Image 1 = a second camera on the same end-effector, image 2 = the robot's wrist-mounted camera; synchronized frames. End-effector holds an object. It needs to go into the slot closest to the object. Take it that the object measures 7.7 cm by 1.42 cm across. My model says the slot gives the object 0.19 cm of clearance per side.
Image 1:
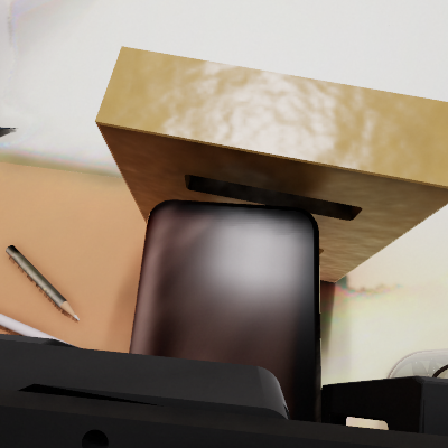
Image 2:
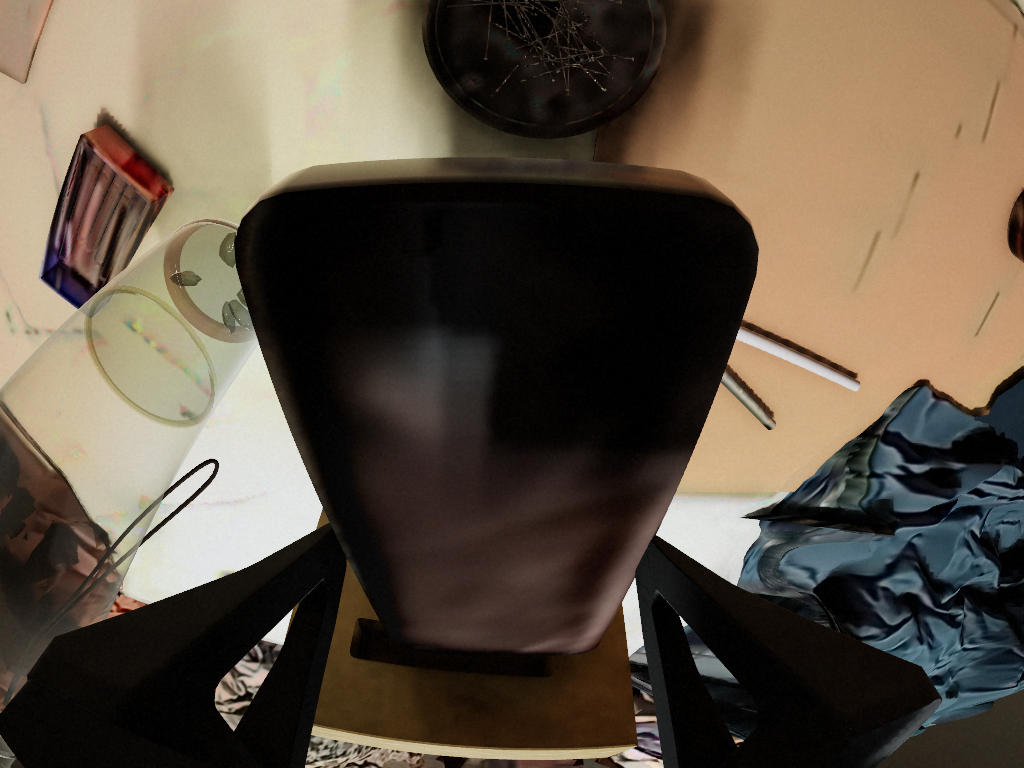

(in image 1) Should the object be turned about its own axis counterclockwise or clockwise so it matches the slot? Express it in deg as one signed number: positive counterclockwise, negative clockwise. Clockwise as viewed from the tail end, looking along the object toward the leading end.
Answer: -1
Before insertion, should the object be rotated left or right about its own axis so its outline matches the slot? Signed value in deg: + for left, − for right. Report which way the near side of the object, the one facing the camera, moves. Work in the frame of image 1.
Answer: -1
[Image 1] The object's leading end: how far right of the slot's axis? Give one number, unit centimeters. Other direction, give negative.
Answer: -1.59
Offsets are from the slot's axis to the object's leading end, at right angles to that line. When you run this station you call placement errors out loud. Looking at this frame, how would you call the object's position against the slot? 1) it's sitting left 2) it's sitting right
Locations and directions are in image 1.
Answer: 1
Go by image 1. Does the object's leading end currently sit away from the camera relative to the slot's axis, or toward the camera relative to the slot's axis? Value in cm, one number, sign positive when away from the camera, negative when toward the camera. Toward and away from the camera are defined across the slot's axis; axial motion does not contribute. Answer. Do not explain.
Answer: 0.32
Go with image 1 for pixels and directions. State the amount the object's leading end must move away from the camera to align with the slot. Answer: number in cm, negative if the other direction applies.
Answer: -0.32
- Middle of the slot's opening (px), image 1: (270, 198)
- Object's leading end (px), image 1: (233, 207)
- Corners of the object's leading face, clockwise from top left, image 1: (162, 197), (306, 206), (301, 216), (166, 208)
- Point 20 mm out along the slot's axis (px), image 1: (262, 238)
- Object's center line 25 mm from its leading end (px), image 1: (230, 259)
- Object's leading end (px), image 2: (495, 641)
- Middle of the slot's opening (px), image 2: (453, 650)
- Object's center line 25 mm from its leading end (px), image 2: (495, 618)
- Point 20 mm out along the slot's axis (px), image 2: (456, 633)
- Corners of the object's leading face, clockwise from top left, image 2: (413, 621), (577, 624), (580, 655), (410, 653)
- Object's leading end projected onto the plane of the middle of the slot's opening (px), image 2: (493, 646)
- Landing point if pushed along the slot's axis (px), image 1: (236, 194)
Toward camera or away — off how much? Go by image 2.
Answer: 6.6 mm away from the camera.
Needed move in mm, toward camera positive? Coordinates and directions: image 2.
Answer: 6.6 mm
